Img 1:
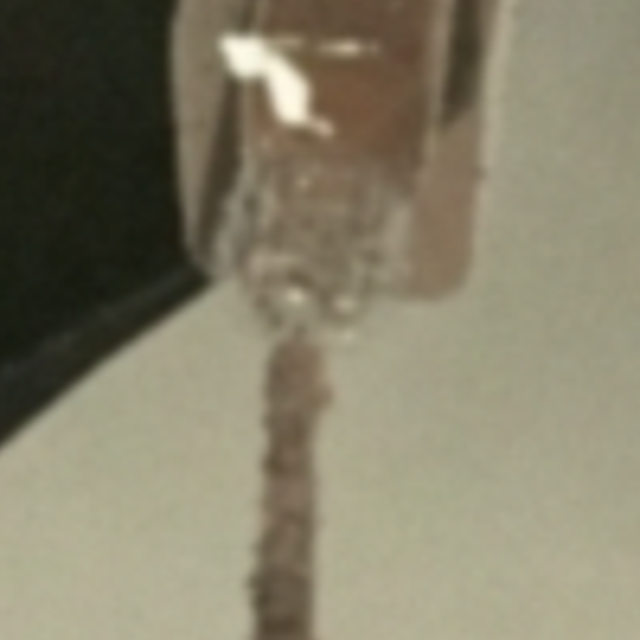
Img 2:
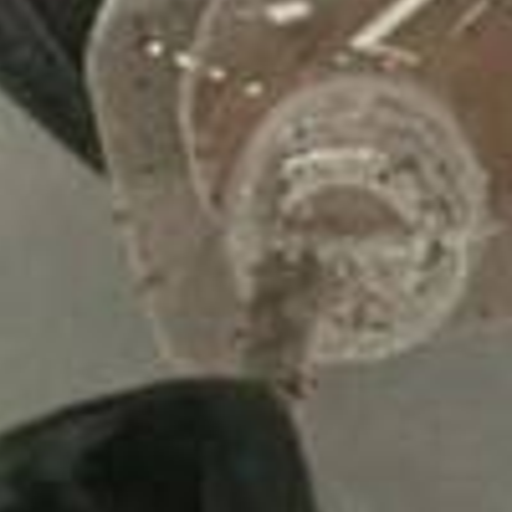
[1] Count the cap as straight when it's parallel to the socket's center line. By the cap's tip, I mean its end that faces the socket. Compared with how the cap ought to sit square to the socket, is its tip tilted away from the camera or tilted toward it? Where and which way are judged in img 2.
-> Toward it
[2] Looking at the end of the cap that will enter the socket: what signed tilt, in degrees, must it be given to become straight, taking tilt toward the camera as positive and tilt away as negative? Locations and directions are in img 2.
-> -5°
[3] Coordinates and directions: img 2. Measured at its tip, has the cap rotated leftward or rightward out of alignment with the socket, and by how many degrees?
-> Leftward, 3°
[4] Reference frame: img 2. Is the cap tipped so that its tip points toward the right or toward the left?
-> Its tip points toward the left.
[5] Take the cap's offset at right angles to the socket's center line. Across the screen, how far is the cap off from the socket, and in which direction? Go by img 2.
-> 1.6 mm to the left
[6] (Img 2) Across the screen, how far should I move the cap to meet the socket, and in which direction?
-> 1.6 mm to the right
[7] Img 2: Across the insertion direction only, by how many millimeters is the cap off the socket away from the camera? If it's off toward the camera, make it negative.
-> +1.0 mm
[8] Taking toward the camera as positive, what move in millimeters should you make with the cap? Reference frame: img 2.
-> 1.0 mm
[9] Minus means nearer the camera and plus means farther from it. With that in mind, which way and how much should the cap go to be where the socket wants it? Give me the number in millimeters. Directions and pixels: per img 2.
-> -1.0 mm
